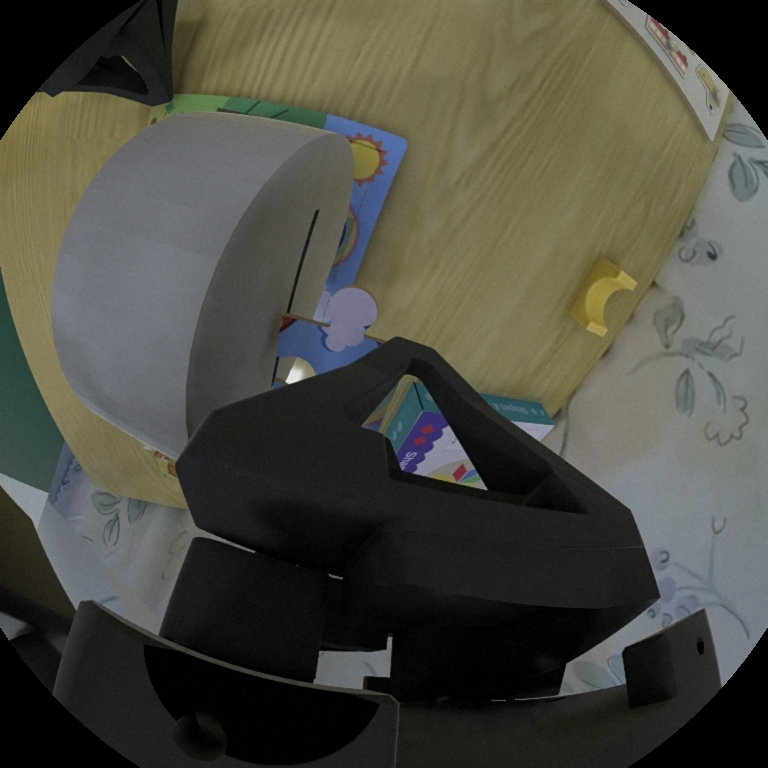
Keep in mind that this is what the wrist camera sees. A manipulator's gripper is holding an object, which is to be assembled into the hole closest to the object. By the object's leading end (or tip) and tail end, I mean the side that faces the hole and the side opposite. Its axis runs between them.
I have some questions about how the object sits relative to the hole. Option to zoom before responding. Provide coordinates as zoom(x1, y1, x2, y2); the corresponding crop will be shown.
zoom(140, 110, 530, 500)
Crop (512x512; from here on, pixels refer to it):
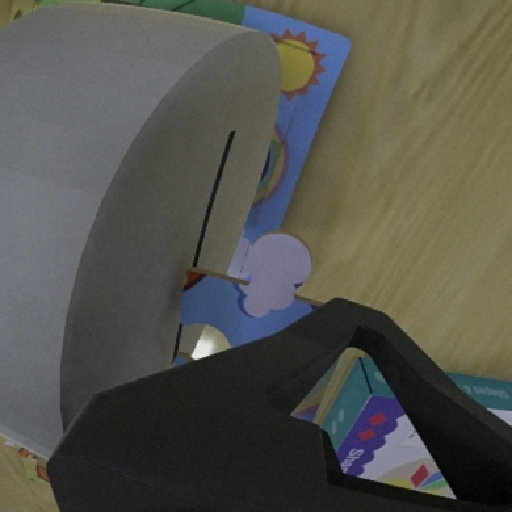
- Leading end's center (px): (178, 337)
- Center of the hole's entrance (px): (195, 263)
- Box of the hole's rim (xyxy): [171, 129, 236, 366]
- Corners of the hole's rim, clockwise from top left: (230, 131), (236, 129), (176, 358), (171, 366)
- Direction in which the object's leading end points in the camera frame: [-0.95, -0.27, -0.13]
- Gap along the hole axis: 3 mm
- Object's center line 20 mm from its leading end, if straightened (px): (247, 364)
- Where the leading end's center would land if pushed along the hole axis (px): (167, 332)
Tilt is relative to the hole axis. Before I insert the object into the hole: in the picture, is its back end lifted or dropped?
Lifted
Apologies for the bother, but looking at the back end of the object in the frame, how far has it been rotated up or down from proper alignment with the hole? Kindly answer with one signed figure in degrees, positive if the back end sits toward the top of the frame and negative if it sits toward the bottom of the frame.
+5.6°
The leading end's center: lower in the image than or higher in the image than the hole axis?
Lower
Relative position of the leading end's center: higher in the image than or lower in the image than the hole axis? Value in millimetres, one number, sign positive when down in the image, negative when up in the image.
20
